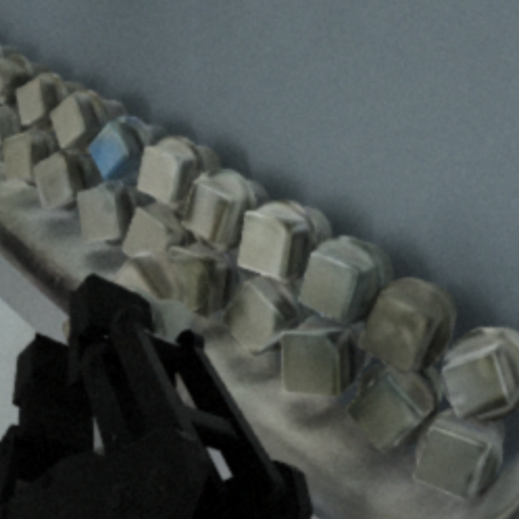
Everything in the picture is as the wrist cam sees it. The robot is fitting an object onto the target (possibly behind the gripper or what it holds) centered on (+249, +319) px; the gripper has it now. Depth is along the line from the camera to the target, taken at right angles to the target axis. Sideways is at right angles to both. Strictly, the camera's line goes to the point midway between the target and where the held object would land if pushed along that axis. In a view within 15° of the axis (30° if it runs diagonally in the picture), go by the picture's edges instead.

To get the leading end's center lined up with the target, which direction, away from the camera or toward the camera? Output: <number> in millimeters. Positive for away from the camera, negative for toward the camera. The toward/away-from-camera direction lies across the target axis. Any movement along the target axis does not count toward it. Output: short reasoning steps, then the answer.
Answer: Leading end at x=173, y=335, target at x=249, y=319
Gap along the axis ≈ 40.4 mm
Pushed straight on, it lands at x=257, y=309
Its miss has a component of 10.6 px toward the camera
Scale that way ≈ 2.57 px/mm
Offset = 10.6 / 2.57 = 4.1 mm
=> 4.1
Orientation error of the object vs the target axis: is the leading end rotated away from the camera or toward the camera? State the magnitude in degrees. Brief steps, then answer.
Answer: If it were straight, the object would be seen about 43° from end-on
It's seen about 46° from end-on
Its tail end leans 46 - 43 = 3° away from the camera, so its leading end points toward the camera
=> Toward, 3°
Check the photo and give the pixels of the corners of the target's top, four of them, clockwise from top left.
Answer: x=246, y=279, x=284, y=320, x=252, y=359, x=217, y=319
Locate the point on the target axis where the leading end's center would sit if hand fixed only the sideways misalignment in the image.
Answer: x=165, y=346
